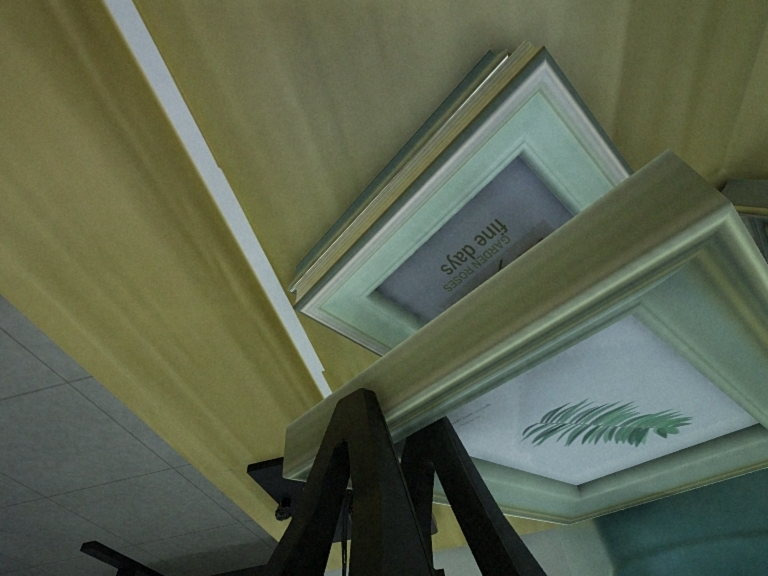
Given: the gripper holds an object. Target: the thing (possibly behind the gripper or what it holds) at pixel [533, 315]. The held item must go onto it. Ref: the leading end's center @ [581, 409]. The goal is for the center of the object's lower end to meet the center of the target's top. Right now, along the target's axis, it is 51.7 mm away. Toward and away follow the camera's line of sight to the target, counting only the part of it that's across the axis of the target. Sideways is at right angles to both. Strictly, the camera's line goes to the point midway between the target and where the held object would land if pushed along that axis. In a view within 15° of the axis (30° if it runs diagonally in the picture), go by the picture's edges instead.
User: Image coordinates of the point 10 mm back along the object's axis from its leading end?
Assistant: [592, 432]
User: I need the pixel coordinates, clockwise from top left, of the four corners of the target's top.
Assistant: [548, 52], [737, 318], [527, 438], [295, 311]
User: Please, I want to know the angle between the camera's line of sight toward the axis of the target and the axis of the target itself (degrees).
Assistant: 49 degrees
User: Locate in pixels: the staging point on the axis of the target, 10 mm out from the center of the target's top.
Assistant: [541, 329]
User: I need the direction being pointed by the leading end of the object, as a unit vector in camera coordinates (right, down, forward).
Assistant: [-0.09, -0.73, 0.68]
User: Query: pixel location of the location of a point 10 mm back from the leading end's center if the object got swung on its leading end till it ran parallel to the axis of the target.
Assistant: [593, 431]
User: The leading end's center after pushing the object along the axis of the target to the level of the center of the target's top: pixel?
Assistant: [533, 323]
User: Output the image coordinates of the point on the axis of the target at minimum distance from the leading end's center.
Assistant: [582, 401]
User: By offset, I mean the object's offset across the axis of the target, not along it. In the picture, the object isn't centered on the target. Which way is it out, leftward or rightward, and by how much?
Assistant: Leftward, 2.0 mm
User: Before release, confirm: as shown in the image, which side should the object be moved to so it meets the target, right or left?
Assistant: Right
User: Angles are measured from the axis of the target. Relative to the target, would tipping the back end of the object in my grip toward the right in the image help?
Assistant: Yes
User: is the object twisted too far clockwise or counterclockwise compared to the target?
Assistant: counterclockwise
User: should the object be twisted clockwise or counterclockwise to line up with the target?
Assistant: clockwise
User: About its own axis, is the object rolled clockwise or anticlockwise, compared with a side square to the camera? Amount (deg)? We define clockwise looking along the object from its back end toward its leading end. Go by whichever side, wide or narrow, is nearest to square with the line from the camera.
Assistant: anticlockwise, 20 degrees
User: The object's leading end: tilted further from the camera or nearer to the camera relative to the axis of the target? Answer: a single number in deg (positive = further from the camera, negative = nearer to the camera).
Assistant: -7
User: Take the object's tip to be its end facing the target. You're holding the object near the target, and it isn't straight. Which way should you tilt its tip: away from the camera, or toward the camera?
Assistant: away
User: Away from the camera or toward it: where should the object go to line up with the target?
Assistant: Toward it
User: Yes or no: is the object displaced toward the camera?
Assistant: No
